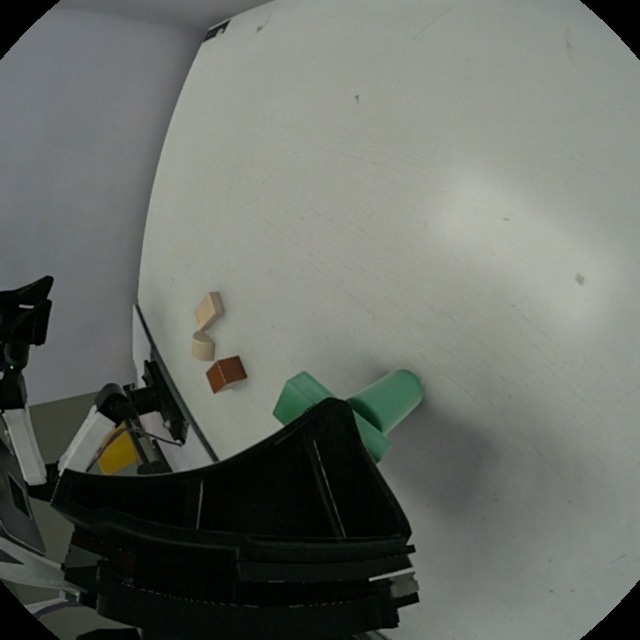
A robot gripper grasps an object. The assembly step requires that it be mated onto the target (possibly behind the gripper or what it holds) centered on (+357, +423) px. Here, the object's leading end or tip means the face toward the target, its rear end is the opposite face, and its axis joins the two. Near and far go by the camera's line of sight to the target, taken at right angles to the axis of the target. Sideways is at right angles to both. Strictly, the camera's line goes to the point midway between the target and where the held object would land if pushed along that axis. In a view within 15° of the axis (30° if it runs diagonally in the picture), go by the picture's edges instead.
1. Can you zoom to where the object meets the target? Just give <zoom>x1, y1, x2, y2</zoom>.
<zoom>270, 380, 420, 530</zoom>
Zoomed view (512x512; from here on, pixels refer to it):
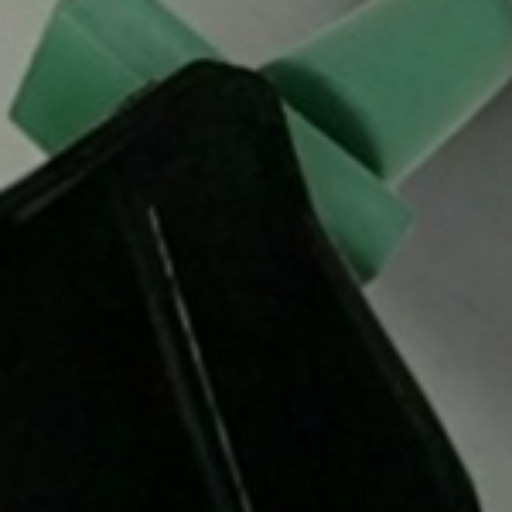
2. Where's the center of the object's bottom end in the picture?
[227, 140]
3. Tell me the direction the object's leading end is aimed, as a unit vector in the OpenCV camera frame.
[0.57, -0.24, 0.79]
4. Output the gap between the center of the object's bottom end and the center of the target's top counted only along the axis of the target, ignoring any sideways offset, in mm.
9.5 mm
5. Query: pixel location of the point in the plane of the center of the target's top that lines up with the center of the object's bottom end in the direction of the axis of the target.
[262, 119]
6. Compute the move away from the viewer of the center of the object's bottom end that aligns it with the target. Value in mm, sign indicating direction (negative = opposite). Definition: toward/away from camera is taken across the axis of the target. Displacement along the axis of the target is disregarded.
-3.4
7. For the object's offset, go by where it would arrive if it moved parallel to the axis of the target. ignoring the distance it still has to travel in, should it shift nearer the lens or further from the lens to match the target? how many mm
nearer the lens, 3.4 mm
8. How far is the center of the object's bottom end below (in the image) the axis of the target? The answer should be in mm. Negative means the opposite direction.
-7.5
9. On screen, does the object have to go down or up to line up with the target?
Down
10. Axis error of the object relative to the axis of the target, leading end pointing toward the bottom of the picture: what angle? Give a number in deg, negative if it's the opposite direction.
-8
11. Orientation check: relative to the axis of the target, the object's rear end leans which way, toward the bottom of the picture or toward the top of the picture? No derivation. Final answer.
down
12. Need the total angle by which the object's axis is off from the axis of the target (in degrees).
8°
